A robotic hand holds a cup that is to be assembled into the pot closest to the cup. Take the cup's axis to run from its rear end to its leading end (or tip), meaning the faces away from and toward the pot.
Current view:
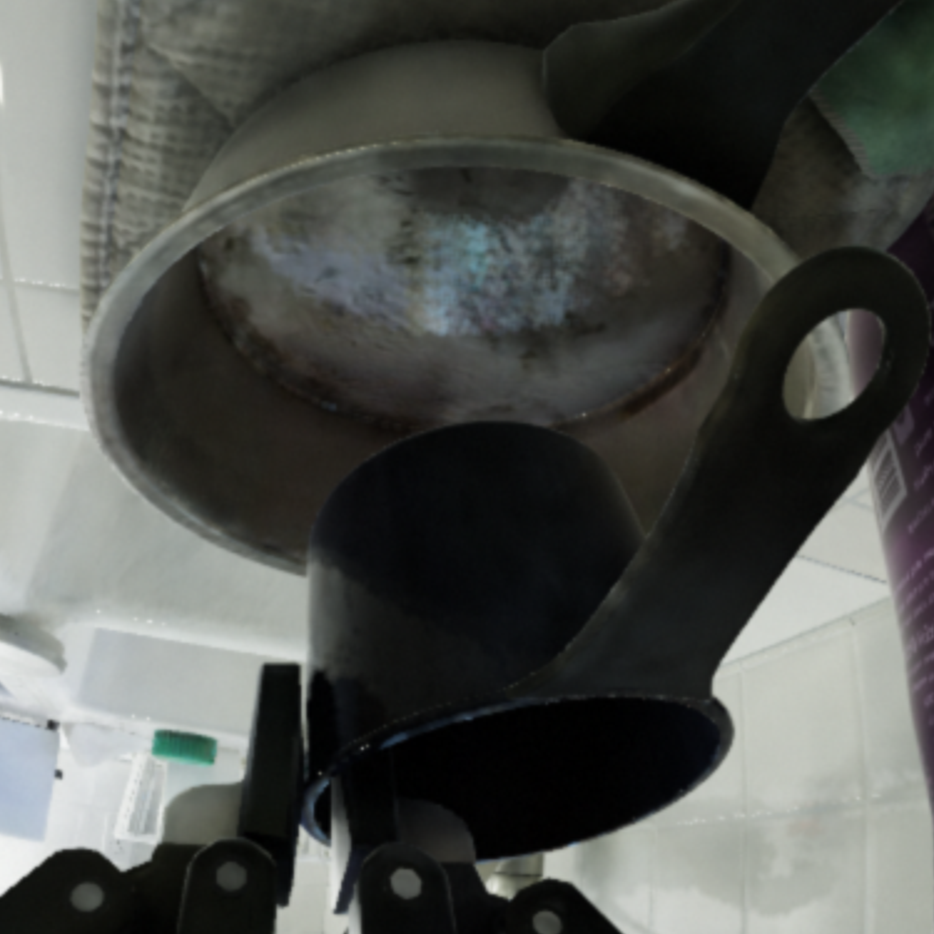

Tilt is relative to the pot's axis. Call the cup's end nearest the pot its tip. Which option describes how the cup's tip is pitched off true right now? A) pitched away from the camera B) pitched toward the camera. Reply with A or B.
A

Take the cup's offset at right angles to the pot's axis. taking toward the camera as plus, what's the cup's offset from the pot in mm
-10.4 mm

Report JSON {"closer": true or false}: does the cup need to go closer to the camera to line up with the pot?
{"closer": true}

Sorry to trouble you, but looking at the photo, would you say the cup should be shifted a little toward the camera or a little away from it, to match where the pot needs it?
toward

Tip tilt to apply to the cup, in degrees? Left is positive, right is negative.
-10.5°

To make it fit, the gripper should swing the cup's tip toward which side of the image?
Right

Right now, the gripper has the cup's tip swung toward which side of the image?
Left
